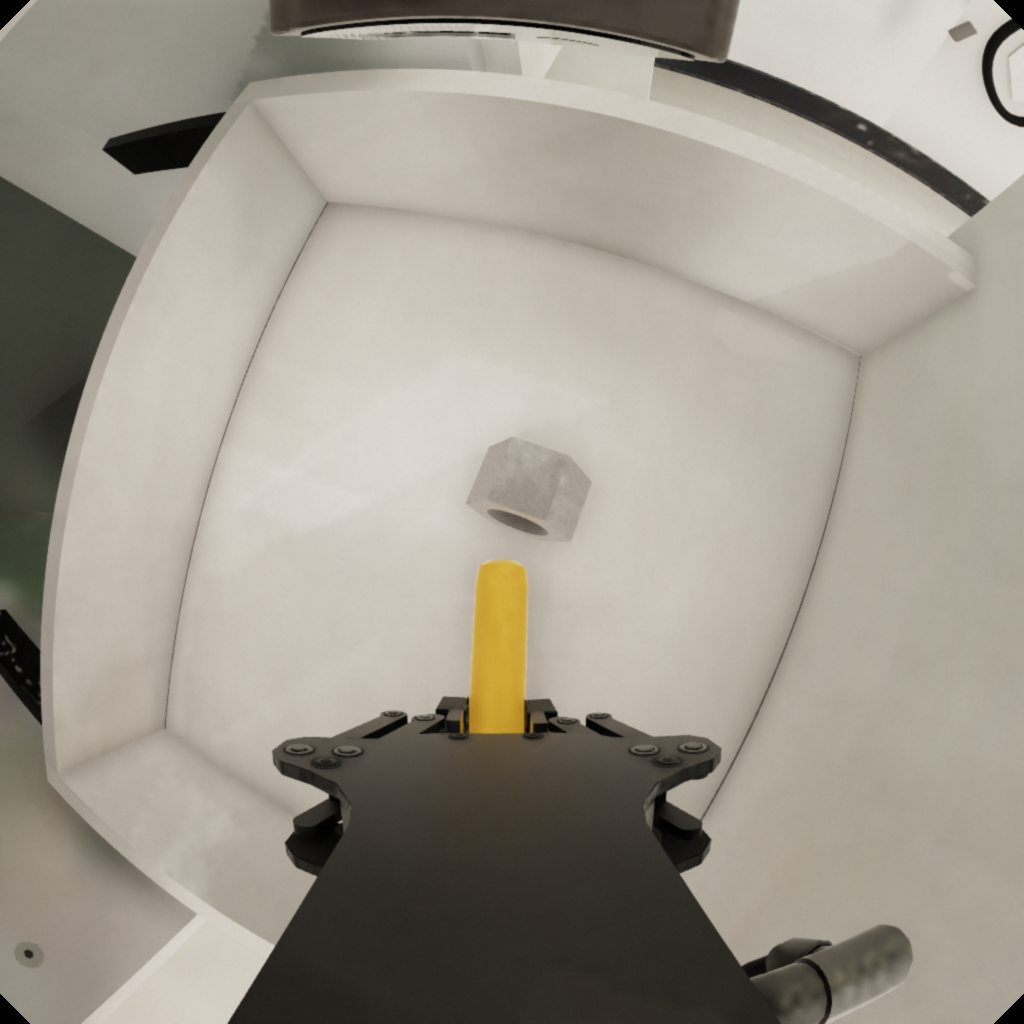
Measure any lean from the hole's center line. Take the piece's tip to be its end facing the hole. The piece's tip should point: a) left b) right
b

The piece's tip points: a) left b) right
a
